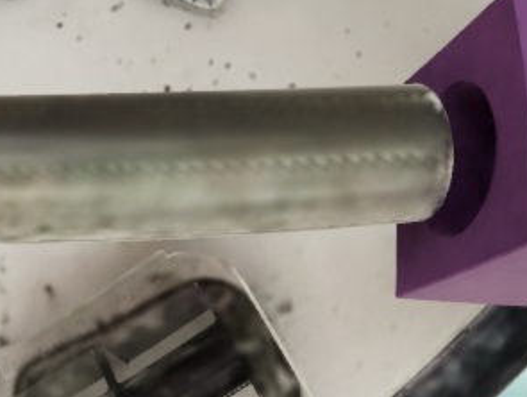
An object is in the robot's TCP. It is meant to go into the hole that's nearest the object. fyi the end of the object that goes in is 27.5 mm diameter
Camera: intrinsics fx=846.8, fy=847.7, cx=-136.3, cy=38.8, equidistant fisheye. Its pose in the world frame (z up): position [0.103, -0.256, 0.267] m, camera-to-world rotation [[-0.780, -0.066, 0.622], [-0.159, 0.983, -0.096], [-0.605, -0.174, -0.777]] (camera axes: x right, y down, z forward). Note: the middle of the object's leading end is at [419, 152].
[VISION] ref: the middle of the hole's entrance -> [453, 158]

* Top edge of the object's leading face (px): [419, 83]
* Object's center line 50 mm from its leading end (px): [192, 164]
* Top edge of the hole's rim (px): [463, 80]
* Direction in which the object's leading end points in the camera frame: [0.99, -0.02, -0.12]
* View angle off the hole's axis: 58°
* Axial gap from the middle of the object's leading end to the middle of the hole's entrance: 0.78 cm
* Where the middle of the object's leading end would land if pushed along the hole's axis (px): [450, 156]
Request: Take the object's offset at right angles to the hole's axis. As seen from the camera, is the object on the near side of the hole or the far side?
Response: far
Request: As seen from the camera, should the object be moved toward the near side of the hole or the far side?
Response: near
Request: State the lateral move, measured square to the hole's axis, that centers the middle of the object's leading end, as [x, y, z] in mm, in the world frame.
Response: [-0.8, 0.5, 1.4]
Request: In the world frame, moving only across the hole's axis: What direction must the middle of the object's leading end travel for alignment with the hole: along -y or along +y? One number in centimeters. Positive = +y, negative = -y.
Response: 0.05
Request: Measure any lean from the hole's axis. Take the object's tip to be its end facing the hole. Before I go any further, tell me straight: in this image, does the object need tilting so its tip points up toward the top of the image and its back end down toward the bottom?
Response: No
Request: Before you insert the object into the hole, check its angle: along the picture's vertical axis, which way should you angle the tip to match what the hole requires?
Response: Down
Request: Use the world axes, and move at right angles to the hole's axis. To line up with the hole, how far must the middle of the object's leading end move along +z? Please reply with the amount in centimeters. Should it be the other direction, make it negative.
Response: 0.14
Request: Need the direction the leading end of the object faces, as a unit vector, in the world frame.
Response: [-0.85, -0.16, -0.51]
